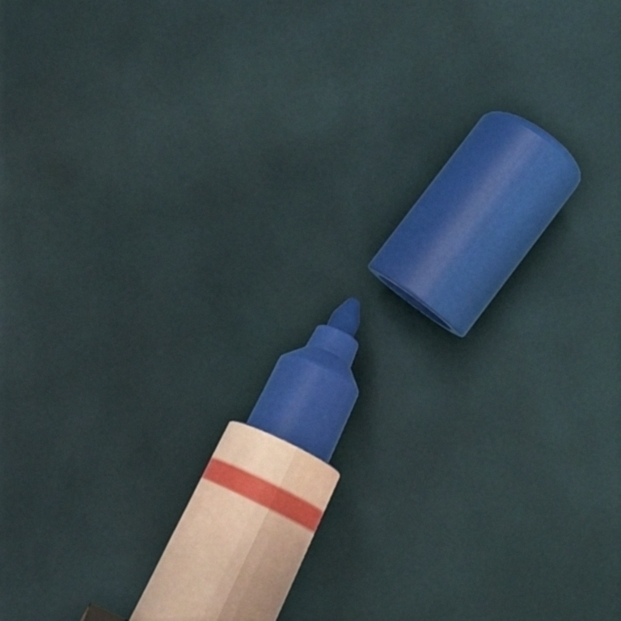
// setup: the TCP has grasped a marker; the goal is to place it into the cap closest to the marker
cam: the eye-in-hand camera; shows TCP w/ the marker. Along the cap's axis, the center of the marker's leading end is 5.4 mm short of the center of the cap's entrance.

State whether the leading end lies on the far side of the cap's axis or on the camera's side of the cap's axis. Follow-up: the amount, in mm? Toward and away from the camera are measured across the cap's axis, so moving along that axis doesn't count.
camera's side, 2.5 mm

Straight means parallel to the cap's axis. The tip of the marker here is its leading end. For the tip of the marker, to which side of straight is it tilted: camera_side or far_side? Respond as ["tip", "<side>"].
["tip", "far_side"]

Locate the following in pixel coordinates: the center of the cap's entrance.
[414, 302]

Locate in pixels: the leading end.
[355, 299]

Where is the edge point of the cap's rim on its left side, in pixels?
[379, 275]

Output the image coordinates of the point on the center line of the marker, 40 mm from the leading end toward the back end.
[240, 541]

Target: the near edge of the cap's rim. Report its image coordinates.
[417, 300]

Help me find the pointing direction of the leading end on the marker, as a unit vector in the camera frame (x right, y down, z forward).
[0.42, -0.86, 0.29]

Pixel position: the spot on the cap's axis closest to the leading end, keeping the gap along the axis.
[393, 329]

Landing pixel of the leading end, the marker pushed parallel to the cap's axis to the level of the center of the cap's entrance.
[376, 272]

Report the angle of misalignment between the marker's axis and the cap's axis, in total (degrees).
21.5 degrees
